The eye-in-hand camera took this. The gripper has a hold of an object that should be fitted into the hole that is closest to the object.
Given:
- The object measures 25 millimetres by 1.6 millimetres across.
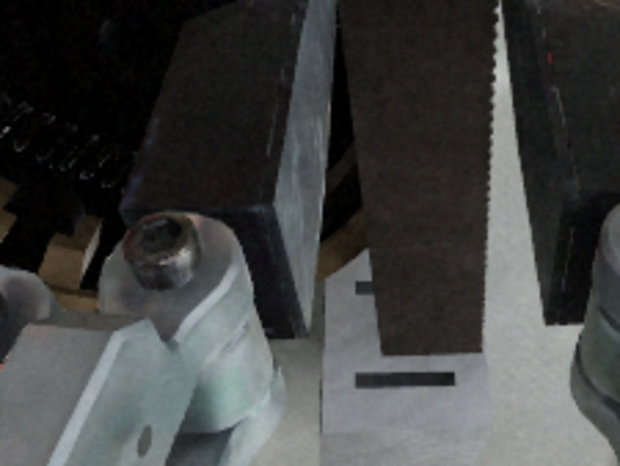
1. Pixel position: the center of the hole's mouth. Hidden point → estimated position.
(405, 379)

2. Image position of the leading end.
(432, 352)

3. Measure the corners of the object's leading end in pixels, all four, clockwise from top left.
(381, 351), (482, 347), (482, 353), (381, 357)

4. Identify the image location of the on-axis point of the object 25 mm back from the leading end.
(429, 292)

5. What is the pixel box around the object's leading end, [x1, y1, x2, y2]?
[381, 347, 482, 357]

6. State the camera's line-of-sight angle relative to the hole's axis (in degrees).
20 deg

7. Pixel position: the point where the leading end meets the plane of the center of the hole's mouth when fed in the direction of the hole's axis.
(421, 385)

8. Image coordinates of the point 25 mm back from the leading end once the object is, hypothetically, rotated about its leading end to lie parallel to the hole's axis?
(445, 310)

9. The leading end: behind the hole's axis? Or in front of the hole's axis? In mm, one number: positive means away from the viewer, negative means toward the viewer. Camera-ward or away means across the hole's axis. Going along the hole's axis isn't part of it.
-0.1

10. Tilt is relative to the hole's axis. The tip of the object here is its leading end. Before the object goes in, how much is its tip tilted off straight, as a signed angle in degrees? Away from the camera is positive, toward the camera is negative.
-8°

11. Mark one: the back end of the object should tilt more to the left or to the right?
right

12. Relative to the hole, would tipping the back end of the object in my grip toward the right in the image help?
Yes
